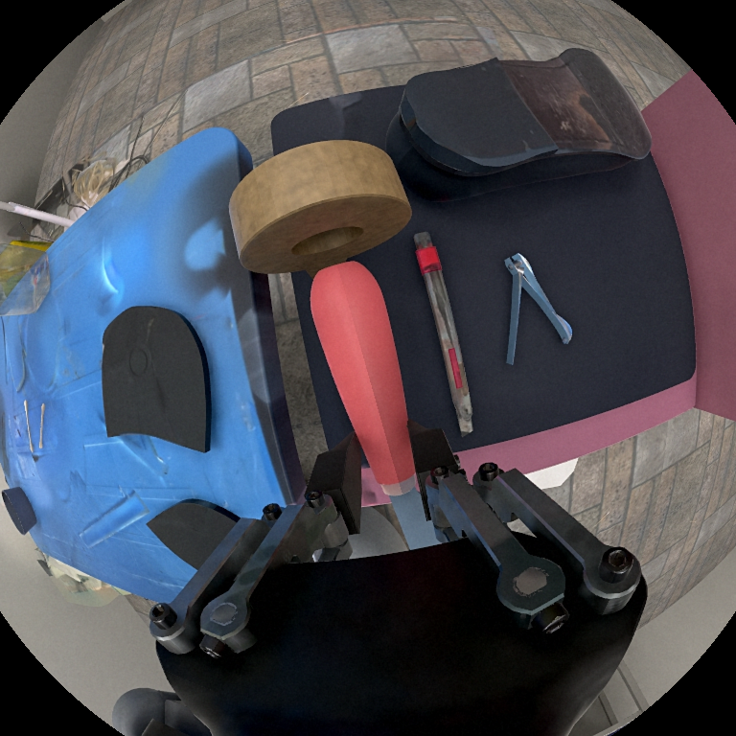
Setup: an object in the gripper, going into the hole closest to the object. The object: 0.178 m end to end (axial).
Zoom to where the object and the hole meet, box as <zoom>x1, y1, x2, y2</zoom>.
<zoom>200, 150, 520, 470</zoom>
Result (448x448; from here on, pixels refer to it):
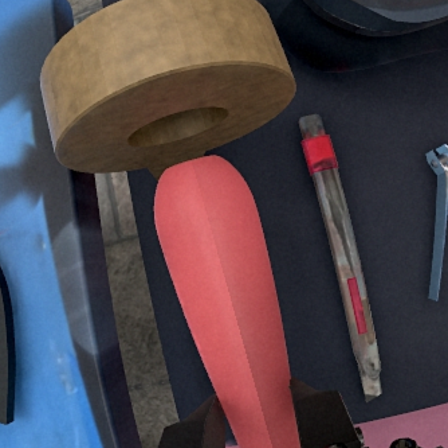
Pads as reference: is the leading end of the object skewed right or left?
Left
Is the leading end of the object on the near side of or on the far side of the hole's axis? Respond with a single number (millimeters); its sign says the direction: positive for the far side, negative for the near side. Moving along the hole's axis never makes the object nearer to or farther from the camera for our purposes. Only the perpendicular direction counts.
5
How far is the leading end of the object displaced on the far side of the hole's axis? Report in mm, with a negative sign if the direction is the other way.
5
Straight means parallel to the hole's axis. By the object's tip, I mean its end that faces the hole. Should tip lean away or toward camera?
away
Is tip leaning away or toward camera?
toward
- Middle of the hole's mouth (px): (178, 127)
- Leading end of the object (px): (189, 162)
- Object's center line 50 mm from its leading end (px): (236, 316)
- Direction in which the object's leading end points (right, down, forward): [-0.29, -0.94, -0.18]
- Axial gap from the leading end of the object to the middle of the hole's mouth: 10 mm
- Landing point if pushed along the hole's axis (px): (180, 131)
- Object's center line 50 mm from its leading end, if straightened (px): (237, 318)
